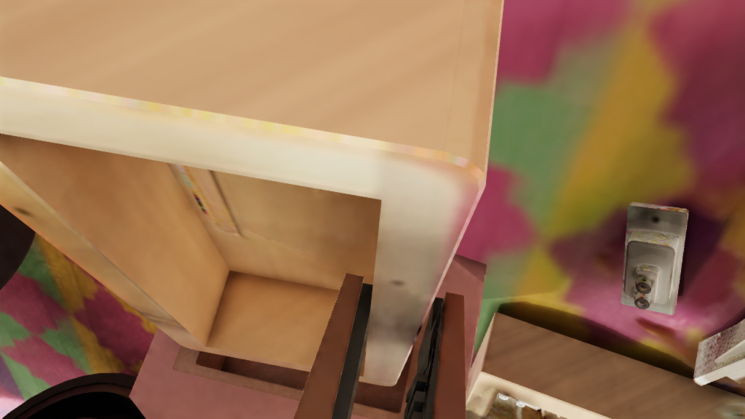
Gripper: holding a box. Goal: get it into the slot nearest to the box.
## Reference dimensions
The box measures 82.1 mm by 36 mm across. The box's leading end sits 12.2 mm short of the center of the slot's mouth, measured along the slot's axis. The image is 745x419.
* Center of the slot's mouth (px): [307, 338]
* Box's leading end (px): [298, 321]
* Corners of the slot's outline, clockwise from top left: [228, 274], [421, 312], [400, 413], [194, 364]
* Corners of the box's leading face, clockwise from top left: [216, 262], [403, 296], [388, 387], [188, 349]
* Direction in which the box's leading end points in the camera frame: [-0.03, 0.44, 0.90]
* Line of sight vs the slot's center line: 20°
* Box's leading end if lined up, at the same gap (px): [300, 330]
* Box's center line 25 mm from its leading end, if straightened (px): [282, 301]
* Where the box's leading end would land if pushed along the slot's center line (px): [305, 330]
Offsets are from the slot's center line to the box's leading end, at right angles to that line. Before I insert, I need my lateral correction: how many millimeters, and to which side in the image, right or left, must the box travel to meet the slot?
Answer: 1.0 mm, right
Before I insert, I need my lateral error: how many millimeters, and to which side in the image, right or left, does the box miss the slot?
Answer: 1.0 mm, left
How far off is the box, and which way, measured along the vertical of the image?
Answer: 3.5 mm toward the top
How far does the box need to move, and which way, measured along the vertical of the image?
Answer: 3.5 mm toward the bottom
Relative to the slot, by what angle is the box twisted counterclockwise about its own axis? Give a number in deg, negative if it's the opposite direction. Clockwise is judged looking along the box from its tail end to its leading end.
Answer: +4
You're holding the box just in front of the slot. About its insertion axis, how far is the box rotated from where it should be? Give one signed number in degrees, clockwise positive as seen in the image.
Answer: -4°
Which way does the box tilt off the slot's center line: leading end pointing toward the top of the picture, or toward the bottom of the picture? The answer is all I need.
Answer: Up
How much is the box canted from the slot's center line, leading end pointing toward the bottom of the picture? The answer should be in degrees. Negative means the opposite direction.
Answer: -2
